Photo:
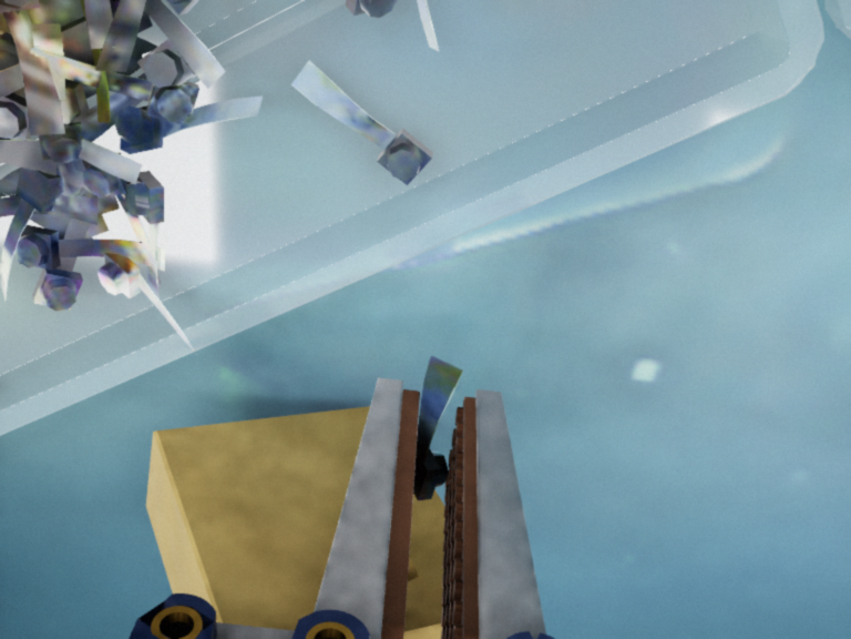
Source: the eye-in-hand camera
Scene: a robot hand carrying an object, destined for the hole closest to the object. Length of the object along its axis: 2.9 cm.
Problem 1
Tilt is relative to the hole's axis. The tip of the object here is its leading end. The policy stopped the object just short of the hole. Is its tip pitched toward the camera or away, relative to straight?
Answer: Its tip is pitched away from the camera.
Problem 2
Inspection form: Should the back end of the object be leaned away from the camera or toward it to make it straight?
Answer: The back end should be leaned 2° away from the camera.
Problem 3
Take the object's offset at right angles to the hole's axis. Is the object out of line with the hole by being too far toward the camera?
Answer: No
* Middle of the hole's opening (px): (380, 560)
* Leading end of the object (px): (422, 485)
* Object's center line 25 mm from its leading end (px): (453, 380)
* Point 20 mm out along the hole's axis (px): (402, 482)
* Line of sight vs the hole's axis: 44°
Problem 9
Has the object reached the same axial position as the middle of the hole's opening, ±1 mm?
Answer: No
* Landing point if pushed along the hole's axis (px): (403, 548)
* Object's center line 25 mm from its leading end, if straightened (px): (454, 377)
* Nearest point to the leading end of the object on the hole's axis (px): (398, 496)
